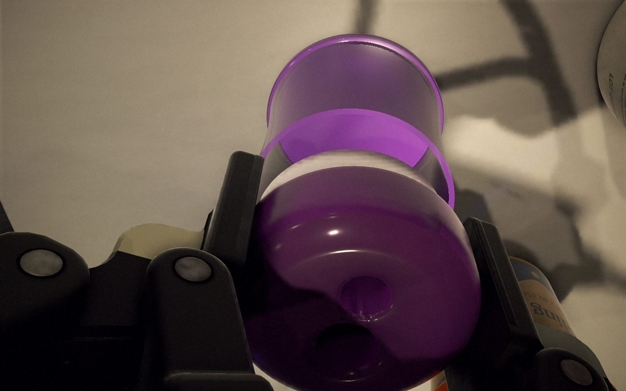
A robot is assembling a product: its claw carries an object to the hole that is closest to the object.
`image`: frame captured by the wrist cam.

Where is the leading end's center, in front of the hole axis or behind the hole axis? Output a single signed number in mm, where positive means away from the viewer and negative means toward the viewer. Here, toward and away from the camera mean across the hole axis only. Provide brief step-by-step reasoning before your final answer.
Leading end at [348, 233], hole at [350, 202]
Gap along the axis ≈ 6.4 mm
Pushed straight in, it lands at [349, 217]
Its miss has a component of 14.5 px away from the viewer
Scale that way ≈ 3.92 px/mm
Offset = 14.5 / 3.92 = 3.7 mm
Final answer: 3.7
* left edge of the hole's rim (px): [254, 198]
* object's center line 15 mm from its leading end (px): [351, 279]
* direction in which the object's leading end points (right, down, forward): [0.02, -0.52, 0.85]
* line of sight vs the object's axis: 35°
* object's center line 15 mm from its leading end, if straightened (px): [346, 279]
